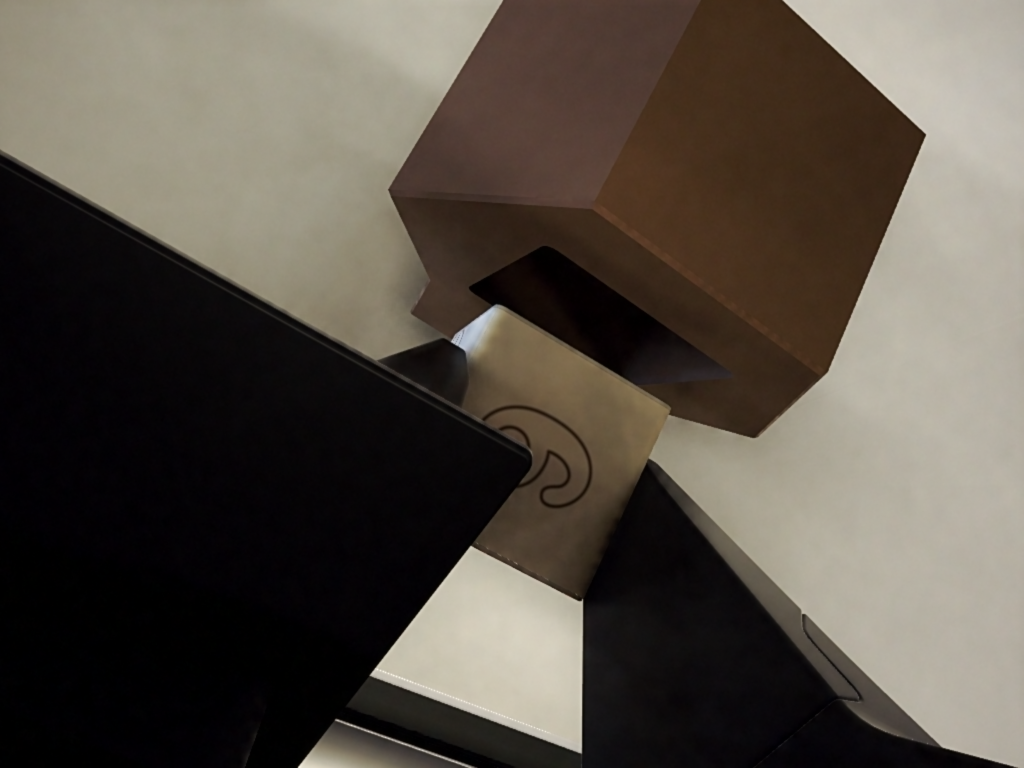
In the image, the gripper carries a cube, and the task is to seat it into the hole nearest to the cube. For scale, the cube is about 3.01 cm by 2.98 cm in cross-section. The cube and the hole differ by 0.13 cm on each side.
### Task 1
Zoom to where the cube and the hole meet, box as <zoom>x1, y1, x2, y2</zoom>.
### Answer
<zoom>340, 0, 880, 540</zoom>
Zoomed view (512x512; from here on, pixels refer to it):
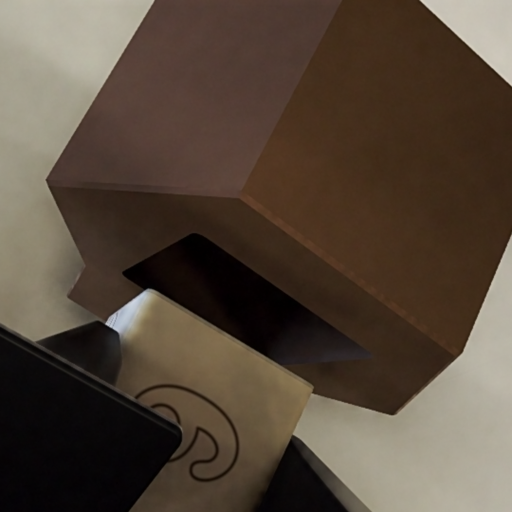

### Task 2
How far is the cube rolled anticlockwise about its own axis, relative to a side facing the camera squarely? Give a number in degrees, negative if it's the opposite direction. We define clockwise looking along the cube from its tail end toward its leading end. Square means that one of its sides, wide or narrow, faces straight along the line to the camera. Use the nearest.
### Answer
-14.4

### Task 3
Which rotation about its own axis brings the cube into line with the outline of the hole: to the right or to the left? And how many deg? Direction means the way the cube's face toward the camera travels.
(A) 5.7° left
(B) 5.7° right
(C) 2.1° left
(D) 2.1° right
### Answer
B

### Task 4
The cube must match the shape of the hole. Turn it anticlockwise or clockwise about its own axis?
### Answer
Clockwise

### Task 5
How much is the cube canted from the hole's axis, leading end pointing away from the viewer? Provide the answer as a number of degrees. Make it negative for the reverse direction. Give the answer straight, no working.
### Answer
-0.8

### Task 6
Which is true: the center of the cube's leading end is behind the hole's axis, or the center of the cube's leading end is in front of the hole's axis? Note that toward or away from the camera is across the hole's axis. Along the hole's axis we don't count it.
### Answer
Behind

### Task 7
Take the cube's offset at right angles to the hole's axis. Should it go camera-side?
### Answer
Yes.

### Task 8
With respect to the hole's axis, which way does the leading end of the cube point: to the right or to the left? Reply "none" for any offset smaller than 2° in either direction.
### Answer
none
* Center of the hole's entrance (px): (236, 311)
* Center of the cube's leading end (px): (202, 348)
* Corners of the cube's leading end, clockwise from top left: (108, 317), (150, 285), (318, 386), (241, 394)
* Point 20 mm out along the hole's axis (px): (179, 423)
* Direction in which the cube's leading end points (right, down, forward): [0.45, -0.87, 0.20]
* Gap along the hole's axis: 6 mm
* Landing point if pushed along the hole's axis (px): (217, 319)
